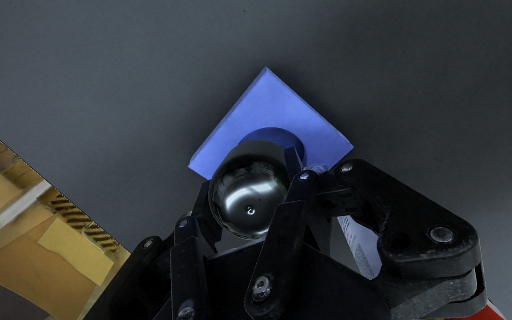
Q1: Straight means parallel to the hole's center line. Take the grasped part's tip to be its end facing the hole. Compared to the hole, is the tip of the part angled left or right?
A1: Right.

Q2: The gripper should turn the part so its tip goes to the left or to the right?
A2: So the tip goes to the left.

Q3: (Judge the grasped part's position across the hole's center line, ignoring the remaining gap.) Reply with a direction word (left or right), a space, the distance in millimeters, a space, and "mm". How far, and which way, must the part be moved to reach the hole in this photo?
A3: right 9.3 mm

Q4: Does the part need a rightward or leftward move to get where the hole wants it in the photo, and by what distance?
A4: Rightward, 9.3 mm

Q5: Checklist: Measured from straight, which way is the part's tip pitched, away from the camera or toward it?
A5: The tip is pitched 13° away from the camera.

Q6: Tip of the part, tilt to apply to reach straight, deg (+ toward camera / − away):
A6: 13°

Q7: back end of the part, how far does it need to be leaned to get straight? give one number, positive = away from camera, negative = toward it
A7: +13°

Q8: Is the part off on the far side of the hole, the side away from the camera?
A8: Yes

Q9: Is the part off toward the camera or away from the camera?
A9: away from the camera
